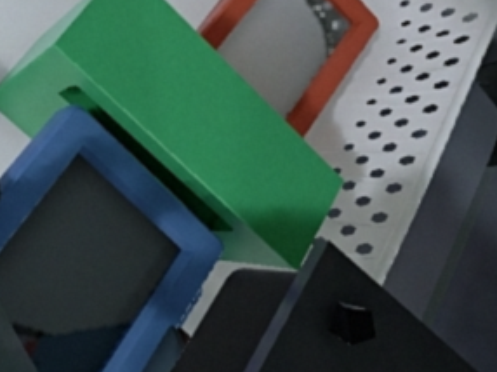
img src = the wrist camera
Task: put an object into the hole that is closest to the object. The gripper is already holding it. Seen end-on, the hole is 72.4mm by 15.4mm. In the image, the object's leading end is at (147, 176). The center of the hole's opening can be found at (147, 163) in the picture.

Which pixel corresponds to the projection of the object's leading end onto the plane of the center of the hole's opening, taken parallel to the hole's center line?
(152, 168)
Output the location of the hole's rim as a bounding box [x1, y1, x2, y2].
[57, 83, 237, 232]
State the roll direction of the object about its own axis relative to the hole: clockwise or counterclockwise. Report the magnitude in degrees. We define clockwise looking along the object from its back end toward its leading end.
Clockwise, 2 degrees
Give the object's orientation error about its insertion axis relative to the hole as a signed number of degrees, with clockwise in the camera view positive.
2°
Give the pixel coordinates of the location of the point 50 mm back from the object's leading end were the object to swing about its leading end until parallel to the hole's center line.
(56, 309)
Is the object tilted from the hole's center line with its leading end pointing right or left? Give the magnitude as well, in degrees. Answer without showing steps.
Right, 1 degree
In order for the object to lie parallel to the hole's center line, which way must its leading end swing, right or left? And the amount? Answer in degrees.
Left, 1 degree
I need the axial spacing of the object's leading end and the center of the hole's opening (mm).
3 mm
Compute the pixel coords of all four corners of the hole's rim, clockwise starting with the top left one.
(57, 93), (75, 83), (237, 232), (210, 230)
